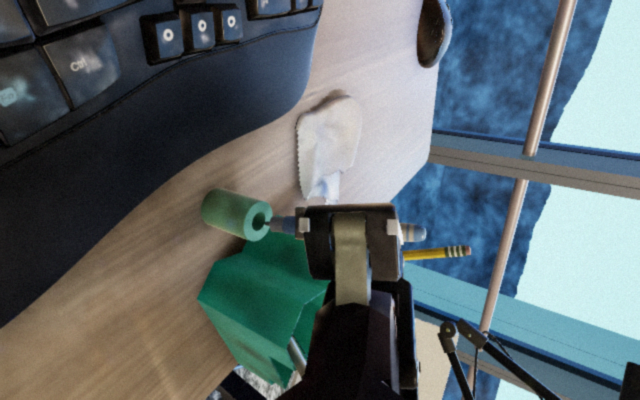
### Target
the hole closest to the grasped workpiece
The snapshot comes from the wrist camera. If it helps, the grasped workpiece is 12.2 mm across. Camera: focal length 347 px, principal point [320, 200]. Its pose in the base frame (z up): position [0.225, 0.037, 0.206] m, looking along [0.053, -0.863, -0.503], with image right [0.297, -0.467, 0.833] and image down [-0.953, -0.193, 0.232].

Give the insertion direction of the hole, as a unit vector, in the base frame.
[0.00, 0.00, -1.00]

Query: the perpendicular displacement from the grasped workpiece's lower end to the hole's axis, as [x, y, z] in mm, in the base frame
[-0.2, -1.6, 0.0]

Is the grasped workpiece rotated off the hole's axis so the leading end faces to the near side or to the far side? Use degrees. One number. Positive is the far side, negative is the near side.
-7

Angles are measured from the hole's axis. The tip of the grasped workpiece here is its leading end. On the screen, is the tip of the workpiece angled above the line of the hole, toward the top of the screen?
No

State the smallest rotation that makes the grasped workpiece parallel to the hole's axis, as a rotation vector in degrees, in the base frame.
[-8, -13, 0]
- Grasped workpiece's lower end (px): [264, 223]
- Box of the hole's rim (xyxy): [252, 212, 265, 230]
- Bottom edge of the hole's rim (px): [255, 230]
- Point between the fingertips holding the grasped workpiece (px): [379, 230]
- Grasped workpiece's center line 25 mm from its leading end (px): [298, 225]
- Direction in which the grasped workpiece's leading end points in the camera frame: [-0.94, -0.03, 0.35]
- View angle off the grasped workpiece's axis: 61 degrees
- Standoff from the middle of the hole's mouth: 6.5 mm
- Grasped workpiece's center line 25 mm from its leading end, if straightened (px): [294, 233]
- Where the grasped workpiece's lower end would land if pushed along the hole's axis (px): [257, 220]
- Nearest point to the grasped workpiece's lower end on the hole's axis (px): [265, 224]
